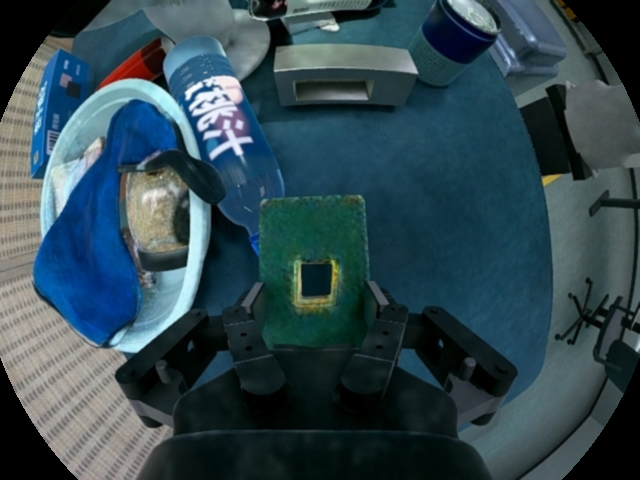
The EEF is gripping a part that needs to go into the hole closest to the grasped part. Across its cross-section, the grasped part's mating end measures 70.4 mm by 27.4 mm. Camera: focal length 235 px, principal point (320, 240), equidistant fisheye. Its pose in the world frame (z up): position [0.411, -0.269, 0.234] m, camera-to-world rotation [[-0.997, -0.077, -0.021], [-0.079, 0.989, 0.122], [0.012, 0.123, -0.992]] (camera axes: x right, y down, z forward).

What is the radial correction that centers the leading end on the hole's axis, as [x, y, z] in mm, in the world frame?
[-22.5, -2.7, -0.4]
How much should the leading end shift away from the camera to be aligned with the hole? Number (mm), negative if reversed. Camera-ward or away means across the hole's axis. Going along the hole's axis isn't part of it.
1.6
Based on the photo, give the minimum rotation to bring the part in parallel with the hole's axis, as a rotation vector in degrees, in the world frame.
[5, 0, 1]
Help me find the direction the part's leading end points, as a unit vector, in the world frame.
[0.11, -0.97, -0.20]
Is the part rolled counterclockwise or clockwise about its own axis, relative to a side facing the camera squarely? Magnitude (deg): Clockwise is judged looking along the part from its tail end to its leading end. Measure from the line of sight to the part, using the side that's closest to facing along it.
1 degree counterclockwise
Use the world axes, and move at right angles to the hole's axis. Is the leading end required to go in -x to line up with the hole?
yes
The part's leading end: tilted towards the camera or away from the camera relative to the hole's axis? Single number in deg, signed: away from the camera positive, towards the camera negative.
-5
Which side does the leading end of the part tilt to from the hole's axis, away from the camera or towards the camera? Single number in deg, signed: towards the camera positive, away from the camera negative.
5
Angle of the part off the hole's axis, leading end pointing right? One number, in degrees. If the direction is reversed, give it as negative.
1
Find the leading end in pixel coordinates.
(312, 200)
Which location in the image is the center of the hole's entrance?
(333, 89)
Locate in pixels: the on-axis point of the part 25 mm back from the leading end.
(313, 235)
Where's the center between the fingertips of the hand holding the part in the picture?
(315, 297)
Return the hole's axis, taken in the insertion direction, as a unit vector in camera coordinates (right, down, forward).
[-0.05, -0.99, 0.16]
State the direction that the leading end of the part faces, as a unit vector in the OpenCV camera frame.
[-0.03, -1.00, 0.08]
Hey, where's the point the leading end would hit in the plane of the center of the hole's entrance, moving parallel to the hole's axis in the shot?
(308, 90)
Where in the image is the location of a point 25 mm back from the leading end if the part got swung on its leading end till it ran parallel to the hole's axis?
(314, 235)
